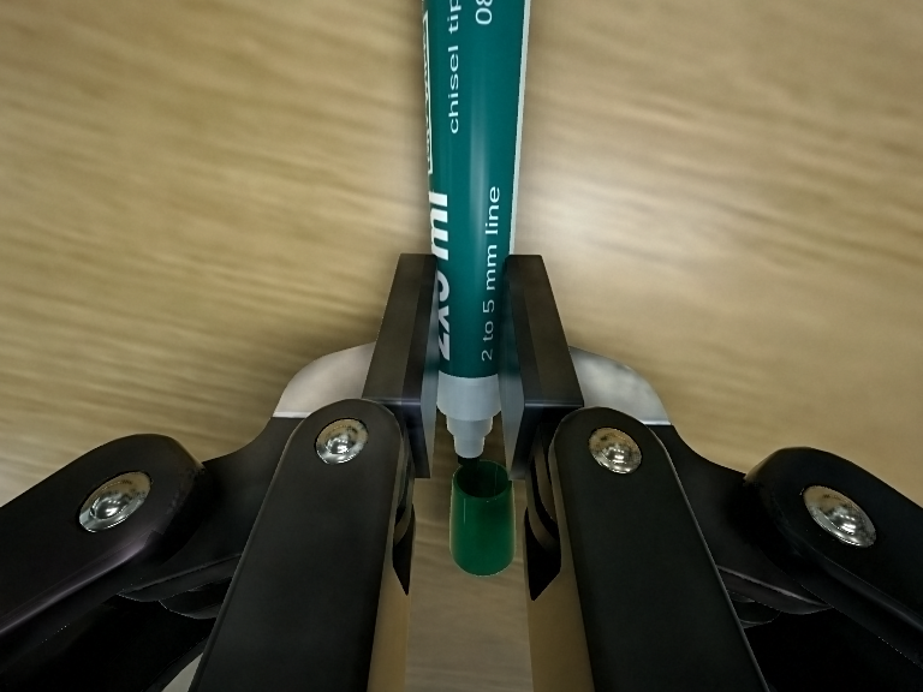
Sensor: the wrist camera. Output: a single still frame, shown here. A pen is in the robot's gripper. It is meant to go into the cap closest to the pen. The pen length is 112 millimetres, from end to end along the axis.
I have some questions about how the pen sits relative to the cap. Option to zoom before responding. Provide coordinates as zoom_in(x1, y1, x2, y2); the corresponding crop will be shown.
zoom_in(340, 330, 540, 530)
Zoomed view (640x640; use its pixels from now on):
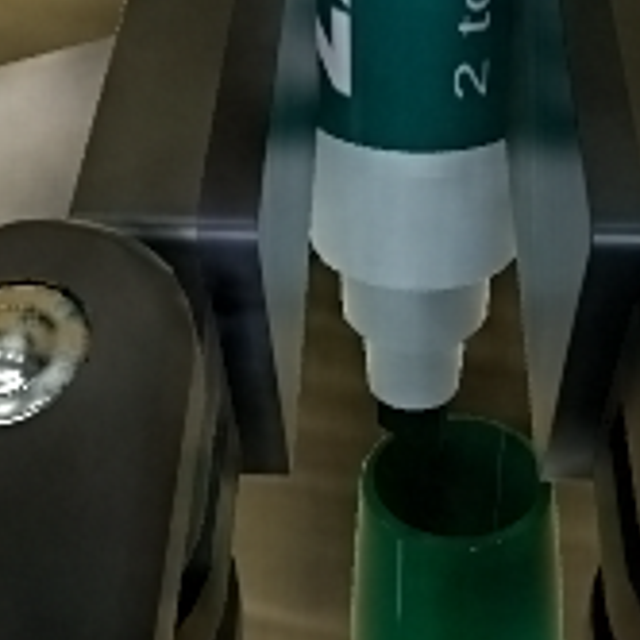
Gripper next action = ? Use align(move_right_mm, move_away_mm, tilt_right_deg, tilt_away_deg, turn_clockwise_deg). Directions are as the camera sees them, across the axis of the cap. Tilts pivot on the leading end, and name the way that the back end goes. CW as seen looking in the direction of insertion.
align(2.6, -1.4, -1, 1, 0)
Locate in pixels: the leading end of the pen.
[424, 443]
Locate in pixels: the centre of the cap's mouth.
[456, 474]
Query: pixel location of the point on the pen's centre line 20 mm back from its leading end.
[429, 227]
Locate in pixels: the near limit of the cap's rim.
[458, 537]
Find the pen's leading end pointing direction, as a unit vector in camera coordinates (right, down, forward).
[-0.01, 0.94, 0.35]
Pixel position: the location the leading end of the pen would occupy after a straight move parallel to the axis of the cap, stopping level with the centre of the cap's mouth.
[424, 462]
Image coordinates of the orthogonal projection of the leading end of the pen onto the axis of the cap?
[456, 455]
